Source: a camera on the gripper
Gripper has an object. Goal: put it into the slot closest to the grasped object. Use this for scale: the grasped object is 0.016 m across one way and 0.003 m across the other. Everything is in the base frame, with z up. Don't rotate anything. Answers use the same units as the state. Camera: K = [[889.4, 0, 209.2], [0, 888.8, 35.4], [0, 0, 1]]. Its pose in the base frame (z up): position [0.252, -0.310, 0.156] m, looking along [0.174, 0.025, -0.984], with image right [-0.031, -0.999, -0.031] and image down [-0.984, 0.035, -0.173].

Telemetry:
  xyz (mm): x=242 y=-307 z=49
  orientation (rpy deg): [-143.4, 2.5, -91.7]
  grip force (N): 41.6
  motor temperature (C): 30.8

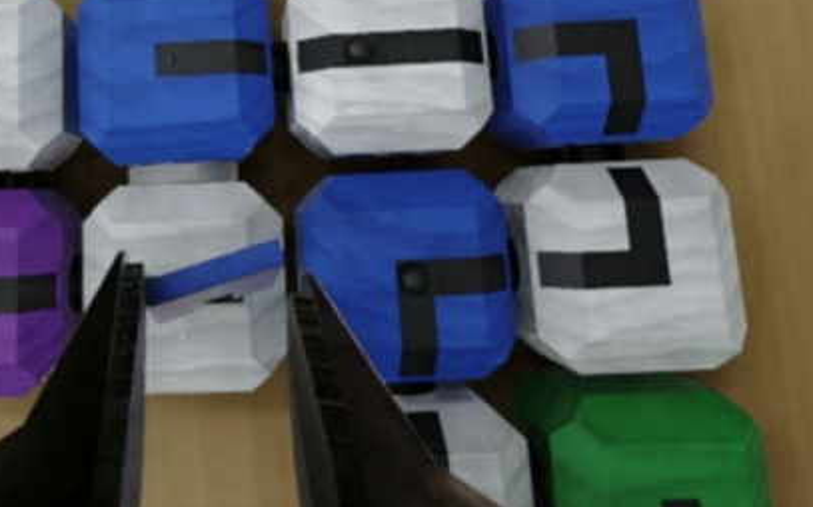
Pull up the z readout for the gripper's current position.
49 mm
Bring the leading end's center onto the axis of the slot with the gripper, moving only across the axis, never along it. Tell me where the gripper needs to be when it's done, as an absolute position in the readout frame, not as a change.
x=243 y=-303 z=49
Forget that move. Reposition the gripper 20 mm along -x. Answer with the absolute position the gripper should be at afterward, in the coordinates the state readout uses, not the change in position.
x=222 y=-307 z=49
